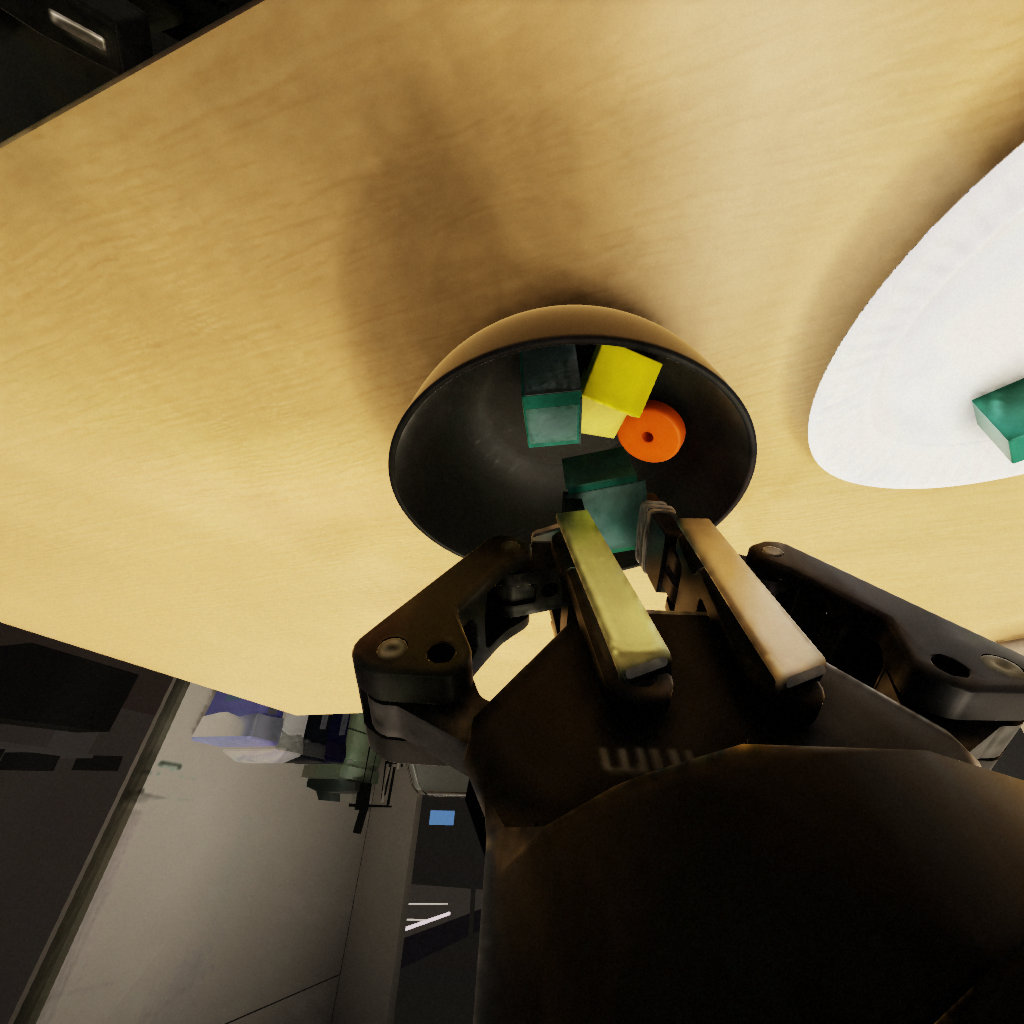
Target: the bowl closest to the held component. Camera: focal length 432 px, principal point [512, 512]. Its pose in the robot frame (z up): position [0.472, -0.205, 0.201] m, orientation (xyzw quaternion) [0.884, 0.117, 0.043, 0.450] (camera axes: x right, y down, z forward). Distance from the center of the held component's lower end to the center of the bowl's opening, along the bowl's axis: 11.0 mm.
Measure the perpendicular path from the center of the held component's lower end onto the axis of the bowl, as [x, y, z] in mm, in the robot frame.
[-6.5, -22.8, 0.0]

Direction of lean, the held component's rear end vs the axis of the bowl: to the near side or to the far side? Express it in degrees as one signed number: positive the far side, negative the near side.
-24

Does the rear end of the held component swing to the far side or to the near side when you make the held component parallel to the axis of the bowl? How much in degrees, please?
far side, 24°

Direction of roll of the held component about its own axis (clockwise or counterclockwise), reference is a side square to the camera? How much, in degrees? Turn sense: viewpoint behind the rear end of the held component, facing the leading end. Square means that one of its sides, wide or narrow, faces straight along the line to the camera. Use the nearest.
clockwise, 6°

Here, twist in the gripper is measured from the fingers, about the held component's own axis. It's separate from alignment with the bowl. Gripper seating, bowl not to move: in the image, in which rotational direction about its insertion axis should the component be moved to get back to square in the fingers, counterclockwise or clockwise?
Clockwise

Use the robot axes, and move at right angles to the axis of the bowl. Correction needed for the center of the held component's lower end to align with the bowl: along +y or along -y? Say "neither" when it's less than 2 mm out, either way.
-y

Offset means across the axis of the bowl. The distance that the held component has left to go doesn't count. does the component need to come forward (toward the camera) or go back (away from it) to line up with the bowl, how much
back, 18.1 mm

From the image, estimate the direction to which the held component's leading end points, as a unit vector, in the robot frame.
[0.12, -0.39, -0.91]

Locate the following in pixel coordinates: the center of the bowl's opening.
[565, 496]

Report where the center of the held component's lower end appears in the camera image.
[597, 487]

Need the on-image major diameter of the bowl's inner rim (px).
355 px

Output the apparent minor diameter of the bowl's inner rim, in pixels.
229 px

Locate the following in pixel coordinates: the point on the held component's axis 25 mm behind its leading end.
[605, 515]

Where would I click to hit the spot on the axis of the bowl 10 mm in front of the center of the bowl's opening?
[566, 512]

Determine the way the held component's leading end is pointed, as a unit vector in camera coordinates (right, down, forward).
[0.05, -0.49, 0.87]

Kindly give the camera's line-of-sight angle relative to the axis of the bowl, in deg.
52°

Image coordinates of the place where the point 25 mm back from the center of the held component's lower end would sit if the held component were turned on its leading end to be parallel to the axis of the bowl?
[603, 534]

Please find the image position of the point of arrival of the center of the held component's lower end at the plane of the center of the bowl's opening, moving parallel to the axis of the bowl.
[595, 468]
